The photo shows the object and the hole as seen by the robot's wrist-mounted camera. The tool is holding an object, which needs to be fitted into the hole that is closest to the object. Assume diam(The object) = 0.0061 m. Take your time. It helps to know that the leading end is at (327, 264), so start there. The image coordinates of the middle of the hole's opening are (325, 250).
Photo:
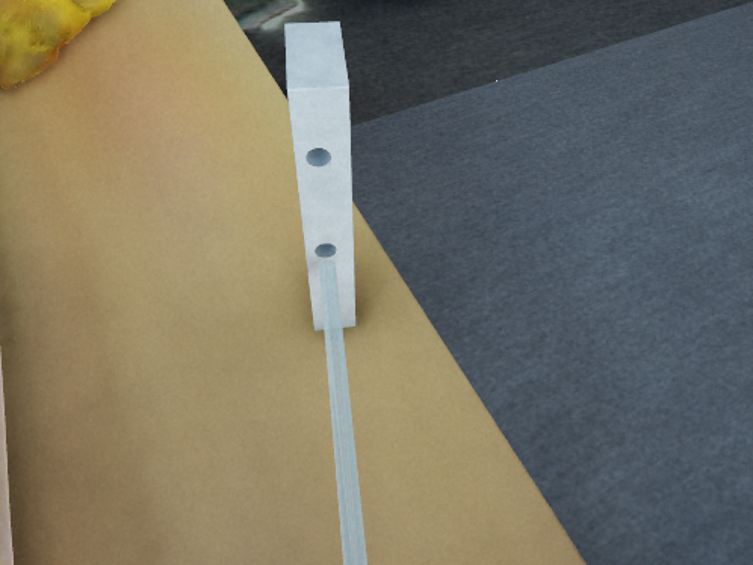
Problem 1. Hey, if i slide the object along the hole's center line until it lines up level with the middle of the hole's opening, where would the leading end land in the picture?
(326, 256)

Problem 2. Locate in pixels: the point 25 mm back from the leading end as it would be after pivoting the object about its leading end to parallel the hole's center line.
(331, 320)

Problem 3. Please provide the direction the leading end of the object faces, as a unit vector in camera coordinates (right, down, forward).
[-0.16, -0.70, 0.69]

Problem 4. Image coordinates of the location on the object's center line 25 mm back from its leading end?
(332, 319)

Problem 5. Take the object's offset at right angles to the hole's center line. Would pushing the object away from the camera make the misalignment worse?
Yes

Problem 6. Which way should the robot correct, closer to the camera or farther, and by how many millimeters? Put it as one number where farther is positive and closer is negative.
-3.6 mm

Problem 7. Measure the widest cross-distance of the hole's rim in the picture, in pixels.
22

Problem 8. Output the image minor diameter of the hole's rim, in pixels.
14

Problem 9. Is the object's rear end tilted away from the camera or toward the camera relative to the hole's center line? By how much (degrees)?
1° toward

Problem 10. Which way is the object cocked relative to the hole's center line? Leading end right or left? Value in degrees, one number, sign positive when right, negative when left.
-1
